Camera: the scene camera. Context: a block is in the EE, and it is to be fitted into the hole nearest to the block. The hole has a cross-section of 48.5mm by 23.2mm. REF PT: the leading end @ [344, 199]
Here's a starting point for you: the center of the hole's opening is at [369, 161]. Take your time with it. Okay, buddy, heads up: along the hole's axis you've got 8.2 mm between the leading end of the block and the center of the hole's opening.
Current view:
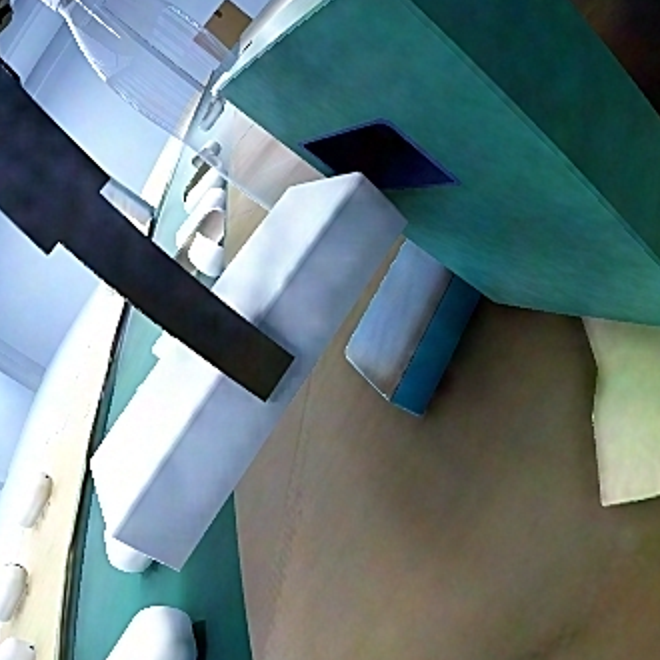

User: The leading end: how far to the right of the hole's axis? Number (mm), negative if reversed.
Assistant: -0.5

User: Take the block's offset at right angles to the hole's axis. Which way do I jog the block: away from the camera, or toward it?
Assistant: toward

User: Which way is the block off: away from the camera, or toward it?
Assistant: away

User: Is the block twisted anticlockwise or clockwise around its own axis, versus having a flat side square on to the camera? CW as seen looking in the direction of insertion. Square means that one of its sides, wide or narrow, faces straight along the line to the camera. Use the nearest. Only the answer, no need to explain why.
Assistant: Clockwise

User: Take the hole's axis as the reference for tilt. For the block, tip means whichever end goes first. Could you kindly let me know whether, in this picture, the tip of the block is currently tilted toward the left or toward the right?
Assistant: The tip is tilted toward the right.

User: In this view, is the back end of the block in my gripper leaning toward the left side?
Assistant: Yes

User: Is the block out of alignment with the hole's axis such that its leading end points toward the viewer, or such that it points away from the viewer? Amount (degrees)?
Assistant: 7 degrees away

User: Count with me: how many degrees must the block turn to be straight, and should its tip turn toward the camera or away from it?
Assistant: 7 degrees, toward the camera.
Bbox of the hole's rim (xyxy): [301, 121, 455, 189]
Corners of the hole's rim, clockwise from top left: [301, 145], [384, 121], [455, 182], [359, 189]
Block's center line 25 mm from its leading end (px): [294, 269]
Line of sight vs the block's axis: 68 degrees
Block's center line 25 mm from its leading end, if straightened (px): [300, 275]
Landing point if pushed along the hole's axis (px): [358, 175]
